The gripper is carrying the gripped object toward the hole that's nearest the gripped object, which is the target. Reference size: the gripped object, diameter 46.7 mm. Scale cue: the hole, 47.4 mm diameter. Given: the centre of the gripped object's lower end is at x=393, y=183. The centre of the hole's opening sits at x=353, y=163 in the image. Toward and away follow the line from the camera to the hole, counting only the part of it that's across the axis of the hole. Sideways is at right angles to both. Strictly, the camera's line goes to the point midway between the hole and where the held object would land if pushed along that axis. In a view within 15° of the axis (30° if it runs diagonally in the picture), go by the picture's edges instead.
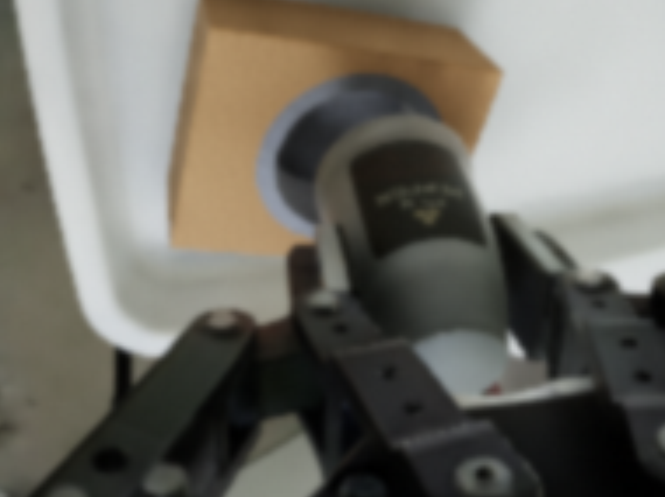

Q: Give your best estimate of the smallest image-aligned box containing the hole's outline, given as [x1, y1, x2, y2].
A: [274, 91, 428, 227]
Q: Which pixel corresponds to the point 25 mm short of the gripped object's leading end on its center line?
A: x=409, y=238
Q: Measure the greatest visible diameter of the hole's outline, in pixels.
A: 160
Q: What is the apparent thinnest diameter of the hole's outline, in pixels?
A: 129
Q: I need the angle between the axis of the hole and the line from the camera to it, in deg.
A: 36
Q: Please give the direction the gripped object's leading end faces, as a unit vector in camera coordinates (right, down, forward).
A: [0.00, -0.48, 0.88]
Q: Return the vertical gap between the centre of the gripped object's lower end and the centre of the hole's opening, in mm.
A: 8
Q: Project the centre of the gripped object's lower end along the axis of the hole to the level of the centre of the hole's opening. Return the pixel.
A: x=385, y=168
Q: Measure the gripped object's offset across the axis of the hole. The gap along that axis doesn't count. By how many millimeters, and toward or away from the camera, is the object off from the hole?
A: 7 mm away from the camera.
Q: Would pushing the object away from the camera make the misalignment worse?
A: Yes
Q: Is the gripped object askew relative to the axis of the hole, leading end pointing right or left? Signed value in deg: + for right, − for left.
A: 7
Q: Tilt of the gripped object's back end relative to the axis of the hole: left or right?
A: Left
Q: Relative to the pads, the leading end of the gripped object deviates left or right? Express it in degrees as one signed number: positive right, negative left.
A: 0
